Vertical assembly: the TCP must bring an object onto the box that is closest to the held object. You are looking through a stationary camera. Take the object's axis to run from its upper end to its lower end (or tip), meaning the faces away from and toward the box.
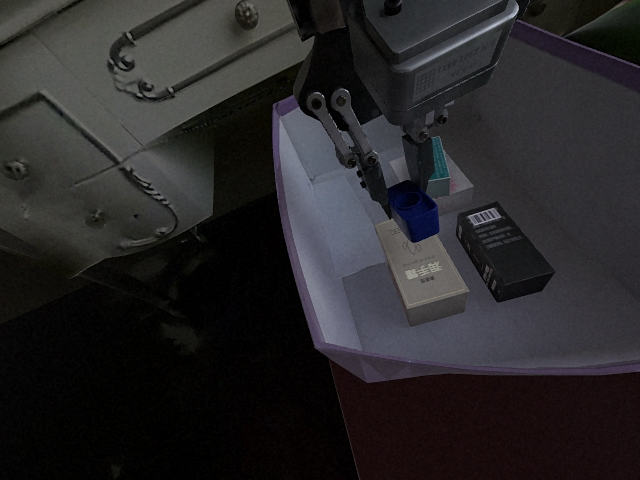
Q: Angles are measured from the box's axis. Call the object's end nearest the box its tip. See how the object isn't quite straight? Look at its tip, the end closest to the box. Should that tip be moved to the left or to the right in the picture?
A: Left
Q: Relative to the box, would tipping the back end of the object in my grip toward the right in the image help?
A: Yes
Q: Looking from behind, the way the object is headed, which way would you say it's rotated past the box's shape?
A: Counterclockwise.
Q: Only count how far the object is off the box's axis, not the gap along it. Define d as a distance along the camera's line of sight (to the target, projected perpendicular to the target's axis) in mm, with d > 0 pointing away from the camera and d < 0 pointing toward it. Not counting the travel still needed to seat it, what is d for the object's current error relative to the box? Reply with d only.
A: 4.3
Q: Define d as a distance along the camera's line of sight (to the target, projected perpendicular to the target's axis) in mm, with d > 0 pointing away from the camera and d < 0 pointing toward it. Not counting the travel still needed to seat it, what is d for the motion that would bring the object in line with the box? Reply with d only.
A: -4.3
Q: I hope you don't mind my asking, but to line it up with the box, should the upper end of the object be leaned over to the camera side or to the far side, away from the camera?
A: Camera side
